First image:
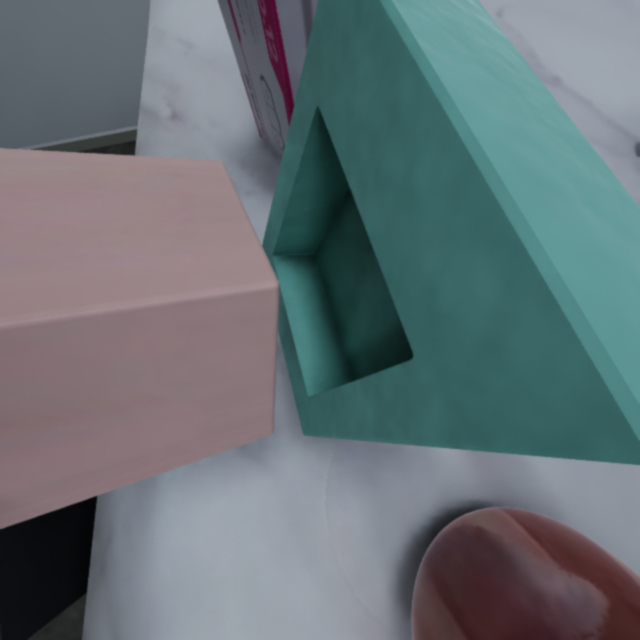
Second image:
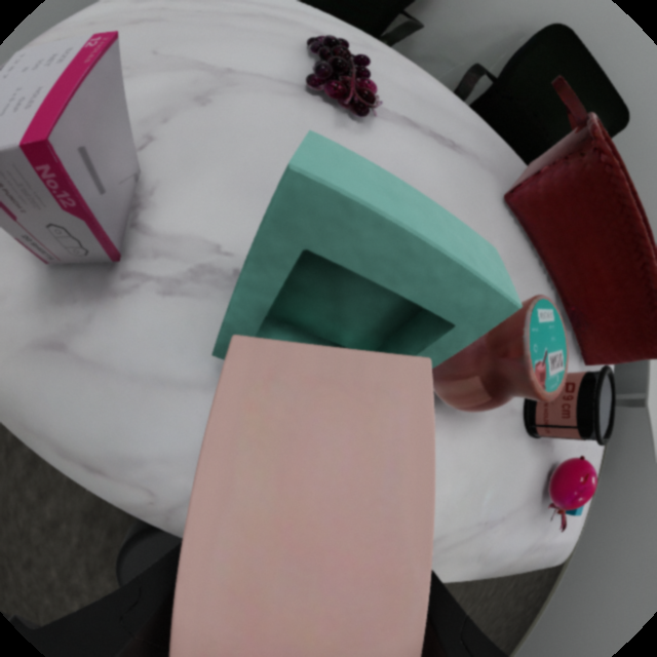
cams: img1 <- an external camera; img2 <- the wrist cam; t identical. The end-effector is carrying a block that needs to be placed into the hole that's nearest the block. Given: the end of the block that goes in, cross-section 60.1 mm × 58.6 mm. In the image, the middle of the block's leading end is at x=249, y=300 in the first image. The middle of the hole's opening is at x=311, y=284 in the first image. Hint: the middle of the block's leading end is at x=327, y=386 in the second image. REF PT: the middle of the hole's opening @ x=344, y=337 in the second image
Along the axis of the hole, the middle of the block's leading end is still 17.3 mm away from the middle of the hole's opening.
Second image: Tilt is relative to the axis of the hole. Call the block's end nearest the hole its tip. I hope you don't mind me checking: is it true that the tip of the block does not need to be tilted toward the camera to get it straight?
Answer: Yes

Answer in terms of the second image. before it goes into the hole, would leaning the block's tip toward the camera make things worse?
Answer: yes

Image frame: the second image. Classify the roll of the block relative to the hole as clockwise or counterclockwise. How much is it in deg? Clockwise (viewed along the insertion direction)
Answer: Counterclockwise, 24 deg
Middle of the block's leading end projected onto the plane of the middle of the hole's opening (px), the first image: x=302, y=295
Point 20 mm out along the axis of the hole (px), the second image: x=341, y=384
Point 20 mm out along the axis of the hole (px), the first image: x=242, y=290
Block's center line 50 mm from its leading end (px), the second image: x=311, y=525

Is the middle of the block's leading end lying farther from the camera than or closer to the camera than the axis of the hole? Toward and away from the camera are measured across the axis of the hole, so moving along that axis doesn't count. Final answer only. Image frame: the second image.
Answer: Farther

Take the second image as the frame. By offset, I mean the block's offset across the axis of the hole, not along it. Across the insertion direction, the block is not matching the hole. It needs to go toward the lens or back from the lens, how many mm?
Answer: Toward the lens, 8 mm.
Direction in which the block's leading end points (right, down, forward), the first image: [0.91, -0.18, 0.37]
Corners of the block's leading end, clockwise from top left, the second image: x=232, y=332, x=433, y=356, x=388, y=417, x=260, y=403
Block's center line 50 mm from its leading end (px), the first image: x=27, y=333
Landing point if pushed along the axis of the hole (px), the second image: x=331, y=348

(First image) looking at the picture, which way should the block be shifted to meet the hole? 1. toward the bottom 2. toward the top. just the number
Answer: 2
